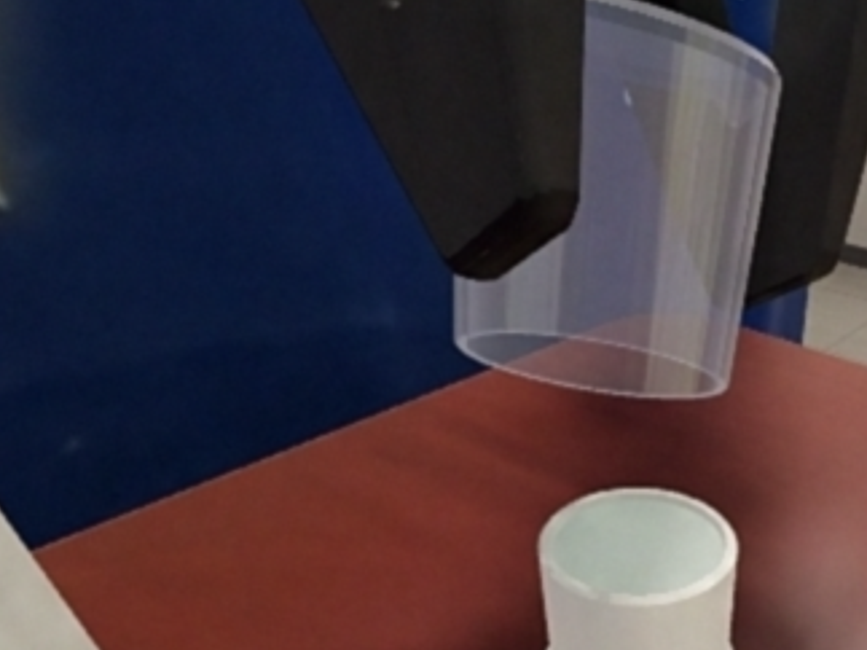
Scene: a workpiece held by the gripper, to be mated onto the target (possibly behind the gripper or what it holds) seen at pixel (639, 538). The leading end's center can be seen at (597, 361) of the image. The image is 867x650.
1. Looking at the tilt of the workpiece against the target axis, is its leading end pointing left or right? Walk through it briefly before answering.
Leading end at (597, 361)
20 mm back along its center line: (620, 109)
If it were straight, that would be at (584, 103)
The difference has a component of 35.2 px right
At about 12.97 px/mm, that's 35.2 / 12.97 = 2.7 mm
Its top leans asin(2.7 / 20) = 8° that way, so its leading end points left
Answer: Left
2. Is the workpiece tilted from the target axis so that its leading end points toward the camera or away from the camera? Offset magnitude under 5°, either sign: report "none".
Toward
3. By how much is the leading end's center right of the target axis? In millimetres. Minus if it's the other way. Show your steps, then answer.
Leading end at (597, 361), target at (639, 538)
Gap along the axis ≈ 20.5 mm
Pushed straight on, it lands at (606, 539)
Its miss has a component of 32.8 px left
Scale that way ≈ 8.9 px/mm
Offset = 32.8 / 8.9 = 3.7 mm
Answer: -3.7
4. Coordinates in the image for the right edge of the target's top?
(736, 537)
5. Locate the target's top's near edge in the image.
(643, 602)
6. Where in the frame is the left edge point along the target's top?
(537, 540)
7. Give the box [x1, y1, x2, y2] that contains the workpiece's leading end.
[454, 330, 727, 398]
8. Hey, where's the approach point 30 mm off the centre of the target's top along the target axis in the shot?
(635, 255)
